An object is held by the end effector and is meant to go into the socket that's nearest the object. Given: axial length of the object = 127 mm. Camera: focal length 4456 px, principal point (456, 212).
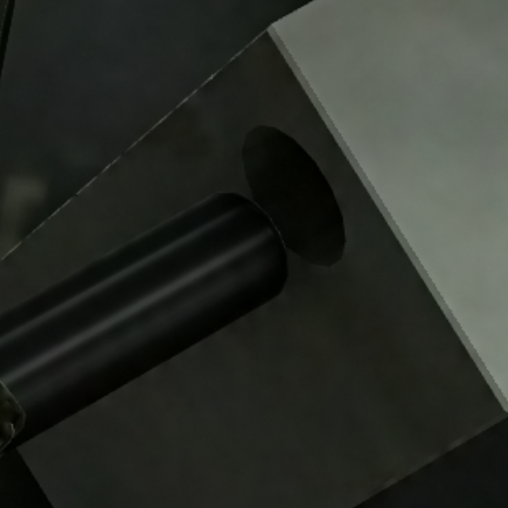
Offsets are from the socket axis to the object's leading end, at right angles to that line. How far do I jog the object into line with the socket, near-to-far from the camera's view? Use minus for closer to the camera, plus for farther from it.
-2.5 mm

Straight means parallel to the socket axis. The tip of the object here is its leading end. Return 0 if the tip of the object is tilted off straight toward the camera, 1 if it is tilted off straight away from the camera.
1

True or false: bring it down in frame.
False
